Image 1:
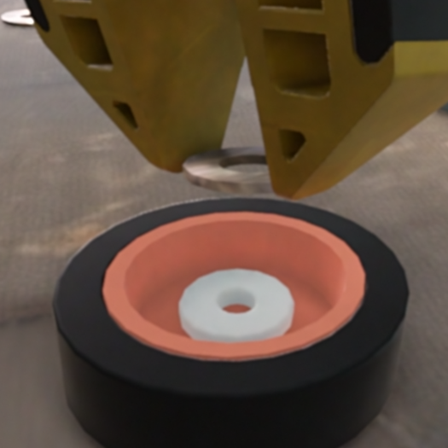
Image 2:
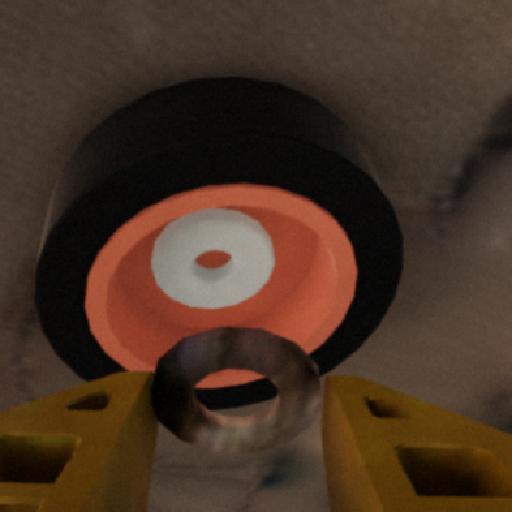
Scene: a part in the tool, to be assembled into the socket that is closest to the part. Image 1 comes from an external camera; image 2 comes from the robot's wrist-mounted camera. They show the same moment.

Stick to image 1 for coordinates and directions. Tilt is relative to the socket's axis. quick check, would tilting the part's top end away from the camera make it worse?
yes

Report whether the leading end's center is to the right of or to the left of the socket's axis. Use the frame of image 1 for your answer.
right

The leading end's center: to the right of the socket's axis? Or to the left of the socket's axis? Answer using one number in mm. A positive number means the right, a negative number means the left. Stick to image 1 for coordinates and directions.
2.5

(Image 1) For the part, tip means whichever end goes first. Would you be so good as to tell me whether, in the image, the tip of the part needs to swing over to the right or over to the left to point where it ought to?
It needs to swing 2° over to the left.

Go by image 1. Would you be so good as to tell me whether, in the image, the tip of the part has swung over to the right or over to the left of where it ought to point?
It has swung 2° over to the right.

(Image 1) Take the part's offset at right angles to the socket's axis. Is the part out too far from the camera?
Yes

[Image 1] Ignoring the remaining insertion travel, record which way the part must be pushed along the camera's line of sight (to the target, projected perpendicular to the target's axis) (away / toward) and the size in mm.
Toward, 2.5 mm
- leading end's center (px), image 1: (252, 173)
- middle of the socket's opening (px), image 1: (237, 272)
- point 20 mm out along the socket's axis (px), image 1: (239, 185)
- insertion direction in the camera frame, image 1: [-0.06, 0.88, 0.46]
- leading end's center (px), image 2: (236, 388)
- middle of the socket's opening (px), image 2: (221, 301)
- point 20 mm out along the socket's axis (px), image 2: (233, 394)
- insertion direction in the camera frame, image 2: [-0.11, -0.61, 0.79]
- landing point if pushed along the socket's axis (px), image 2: (223, 288)
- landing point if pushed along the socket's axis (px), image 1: (249, 265)
